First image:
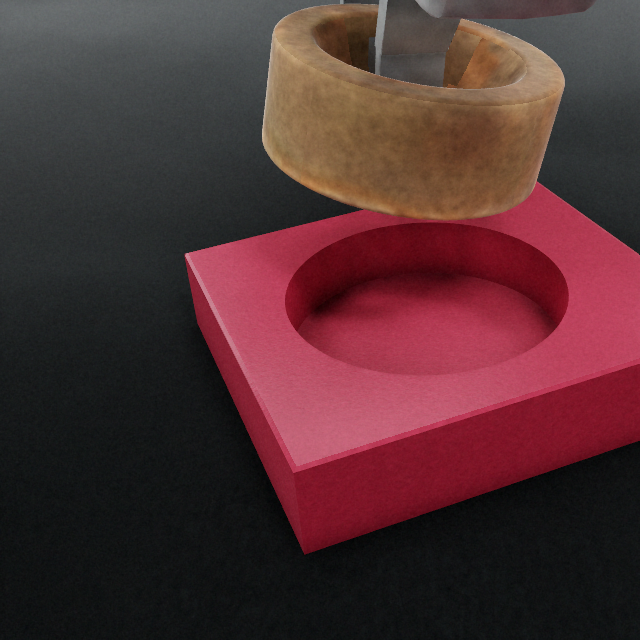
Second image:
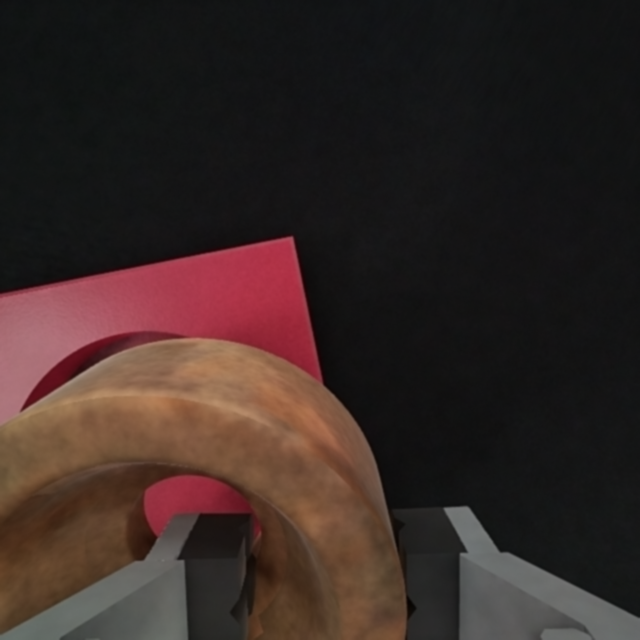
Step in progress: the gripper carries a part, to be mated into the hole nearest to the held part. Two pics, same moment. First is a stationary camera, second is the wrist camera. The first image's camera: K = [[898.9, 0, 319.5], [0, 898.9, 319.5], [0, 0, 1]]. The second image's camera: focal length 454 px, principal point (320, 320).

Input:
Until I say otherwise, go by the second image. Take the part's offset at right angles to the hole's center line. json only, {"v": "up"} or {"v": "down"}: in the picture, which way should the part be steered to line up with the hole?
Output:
{"v": "down"}
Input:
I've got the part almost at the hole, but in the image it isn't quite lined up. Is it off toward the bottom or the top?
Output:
top
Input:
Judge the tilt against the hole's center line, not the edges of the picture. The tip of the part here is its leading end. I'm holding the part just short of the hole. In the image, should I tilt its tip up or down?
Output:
Down
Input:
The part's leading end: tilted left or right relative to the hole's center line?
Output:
Right
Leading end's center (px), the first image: (398, 155)
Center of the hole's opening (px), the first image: (424, 289)
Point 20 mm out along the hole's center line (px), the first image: (422, 226)
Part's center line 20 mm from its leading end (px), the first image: (411, 88)
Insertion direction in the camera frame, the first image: [0.08, 0.82, 0.56]
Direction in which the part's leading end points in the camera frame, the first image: [-0.13, 0.82, 0.56]
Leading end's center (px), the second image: (205, 506)
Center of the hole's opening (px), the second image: (147, 468)
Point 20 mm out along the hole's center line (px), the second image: (119, 495)
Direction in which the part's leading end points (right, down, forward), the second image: [0.00, -0.21, 0.98]
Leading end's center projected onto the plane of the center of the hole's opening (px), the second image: (228, 463)
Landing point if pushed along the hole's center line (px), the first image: (401, 250)
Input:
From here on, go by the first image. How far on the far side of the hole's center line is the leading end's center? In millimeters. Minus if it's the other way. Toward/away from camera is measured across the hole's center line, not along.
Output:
22.3
